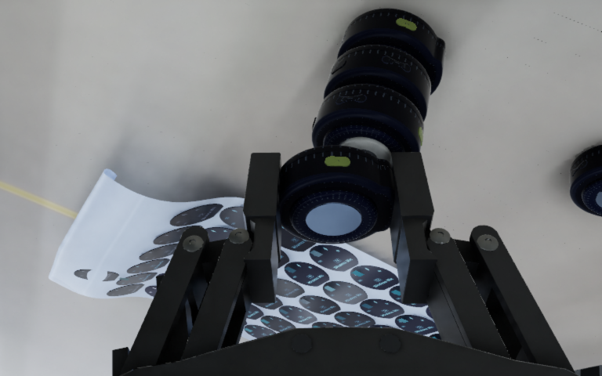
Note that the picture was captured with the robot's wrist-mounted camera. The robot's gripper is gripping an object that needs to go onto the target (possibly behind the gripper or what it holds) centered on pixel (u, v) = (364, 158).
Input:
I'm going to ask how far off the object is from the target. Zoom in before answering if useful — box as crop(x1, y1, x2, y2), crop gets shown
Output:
crop(260, 40, 460, 240)
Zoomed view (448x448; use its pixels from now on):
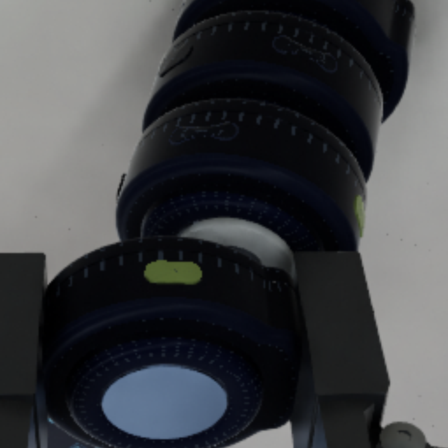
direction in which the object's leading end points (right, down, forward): [0.01, -0.78, 0.62]
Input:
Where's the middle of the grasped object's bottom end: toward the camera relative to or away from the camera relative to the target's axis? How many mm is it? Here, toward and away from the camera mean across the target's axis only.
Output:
away, 3.0 mm
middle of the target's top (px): (233, 265)
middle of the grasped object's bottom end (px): (169, 318)
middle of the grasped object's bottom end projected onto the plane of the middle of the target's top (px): (183, 268)
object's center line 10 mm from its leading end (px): (172, 388)
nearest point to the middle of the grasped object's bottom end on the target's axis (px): (221, 317)
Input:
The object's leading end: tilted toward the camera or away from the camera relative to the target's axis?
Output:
away
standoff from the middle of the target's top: 7.5 mm
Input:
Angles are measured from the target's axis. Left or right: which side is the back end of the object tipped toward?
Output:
Right
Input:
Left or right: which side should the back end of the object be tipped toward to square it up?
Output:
Left
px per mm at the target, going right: 8.6
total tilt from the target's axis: 14.7°
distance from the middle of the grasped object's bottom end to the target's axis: 6.4 mm
